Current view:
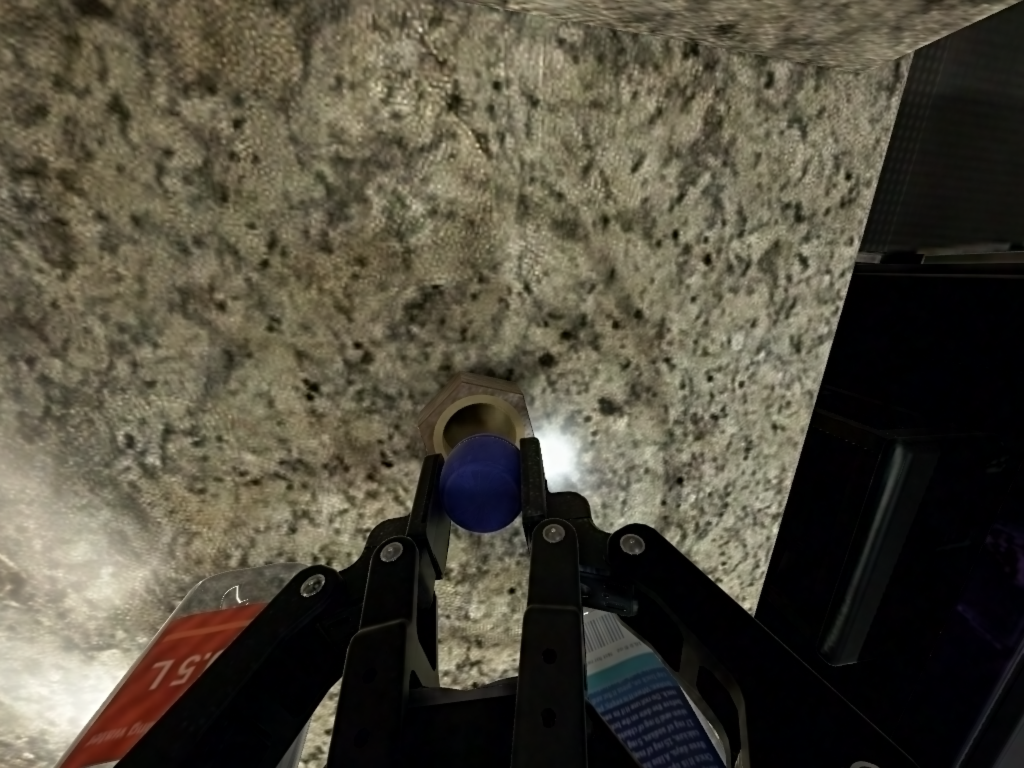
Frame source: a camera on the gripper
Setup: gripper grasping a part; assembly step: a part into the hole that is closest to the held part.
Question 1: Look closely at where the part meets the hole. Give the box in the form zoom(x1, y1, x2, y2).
zoom(400, 350, 580, 530)
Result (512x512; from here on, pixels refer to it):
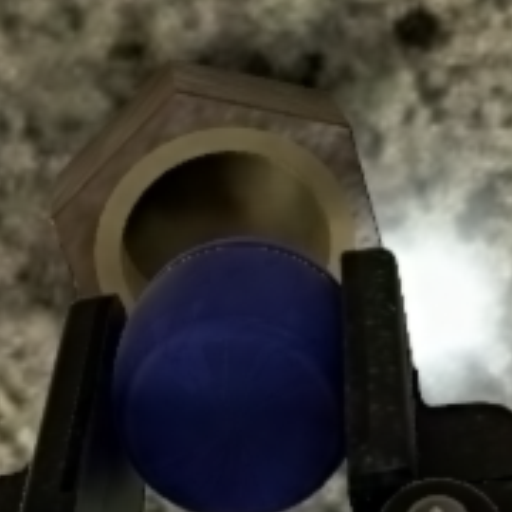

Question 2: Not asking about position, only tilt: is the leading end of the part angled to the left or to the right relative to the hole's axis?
Right

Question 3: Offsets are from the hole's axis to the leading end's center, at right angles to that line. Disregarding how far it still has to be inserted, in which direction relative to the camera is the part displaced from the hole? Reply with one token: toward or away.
away

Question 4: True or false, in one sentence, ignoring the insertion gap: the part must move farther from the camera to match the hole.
False, it must not move farther from the camera.
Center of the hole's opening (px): (227, 250)
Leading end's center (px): (247, 336)
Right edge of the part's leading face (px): (357, 317)
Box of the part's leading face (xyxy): [136, 232, 358, 435]
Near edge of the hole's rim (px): (205, 153)
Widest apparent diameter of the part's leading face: 223 px
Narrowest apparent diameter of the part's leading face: 201 px
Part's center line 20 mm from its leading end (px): (236, 418)
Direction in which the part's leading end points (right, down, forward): [0.00, -0.26, 0.97]
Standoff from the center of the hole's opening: 24 mm
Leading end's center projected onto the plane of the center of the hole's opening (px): (229, 260)
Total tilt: 10 deg
